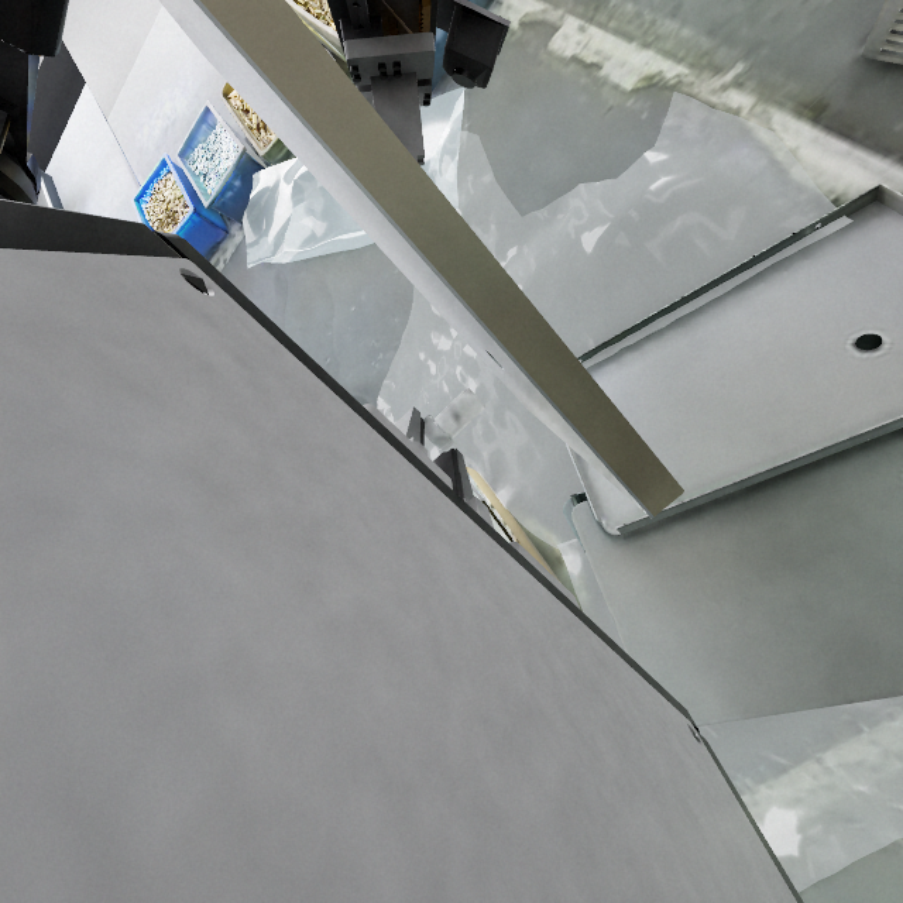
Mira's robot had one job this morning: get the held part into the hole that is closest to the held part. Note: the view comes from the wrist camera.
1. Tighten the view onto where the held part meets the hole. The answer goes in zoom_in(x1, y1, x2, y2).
zoom_in(400, 290, 570, 460)
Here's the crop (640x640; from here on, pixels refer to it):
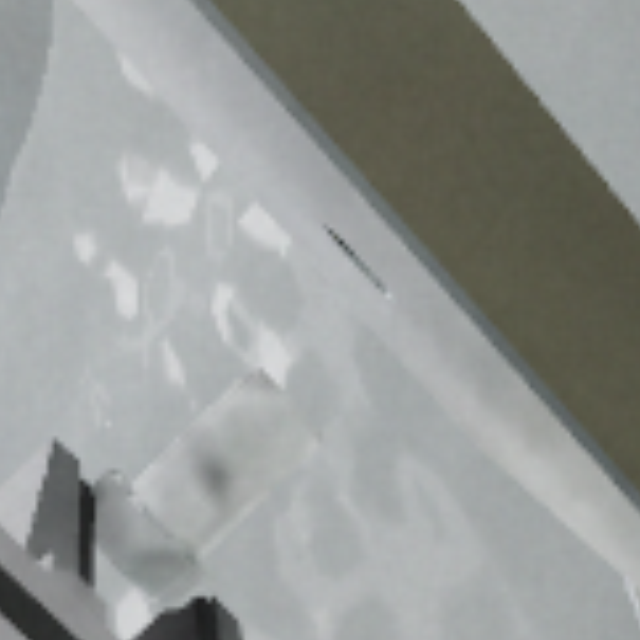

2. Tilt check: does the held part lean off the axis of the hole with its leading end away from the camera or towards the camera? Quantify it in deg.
2° away
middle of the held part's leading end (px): (292, 400)
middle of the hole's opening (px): (360, 263)
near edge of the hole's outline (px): (362, 260)
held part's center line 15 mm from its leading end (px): (190, 498)
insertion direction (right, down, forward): [0.72, -0.68, -0.16]
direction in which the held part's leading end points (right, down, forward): [0.72, -0.68, -0.12]
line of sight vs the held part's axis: 89°
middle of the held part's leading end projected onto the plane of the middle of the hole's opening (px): (396, 299)
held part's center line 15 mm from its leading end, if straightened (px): (190, 498)
